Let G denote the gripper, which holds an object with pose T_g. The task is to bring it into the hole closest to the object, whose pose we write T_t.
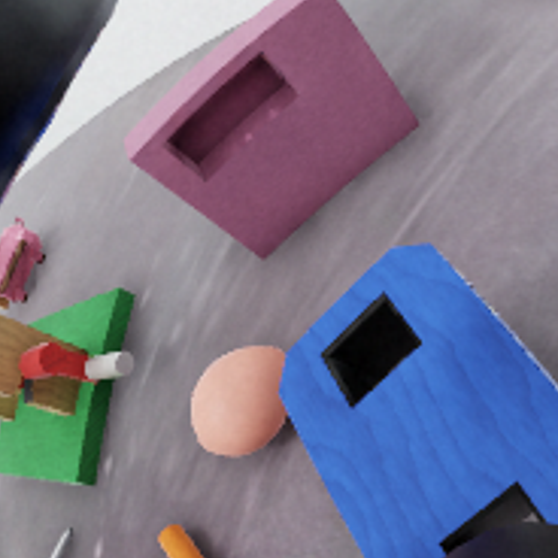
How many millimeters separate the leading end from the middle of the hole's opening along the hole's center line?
Can't tell exactly at this size: probably 132 to 159 mm. A closer look would settle it.

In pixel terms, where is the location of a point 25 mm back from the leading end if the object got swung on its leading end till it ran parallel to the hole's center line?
(410, 380)

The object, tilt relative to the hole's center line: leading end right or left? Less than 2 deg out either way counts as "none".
none

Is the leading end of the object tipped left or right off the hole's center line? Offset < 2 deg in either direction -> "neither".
neither

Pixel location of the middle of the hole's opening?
(231, 118)

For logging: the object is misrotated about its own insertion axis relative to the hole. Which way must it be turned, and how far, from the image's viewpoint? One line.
clockwise 5 degrees

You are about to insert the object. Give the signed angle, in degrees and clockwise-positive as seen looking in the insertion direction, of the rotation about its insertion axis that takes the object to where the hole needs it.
+5°

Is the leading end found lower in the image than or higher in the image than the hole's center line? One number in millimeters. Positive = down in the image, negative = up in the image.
9

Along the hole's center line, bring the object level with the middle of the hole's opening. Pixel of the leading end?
(234, 135)

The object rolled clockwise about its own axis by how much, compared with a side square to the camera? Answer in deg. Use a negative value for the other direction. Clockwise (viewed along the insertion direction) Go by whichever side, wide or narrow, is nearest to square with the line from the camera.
-15
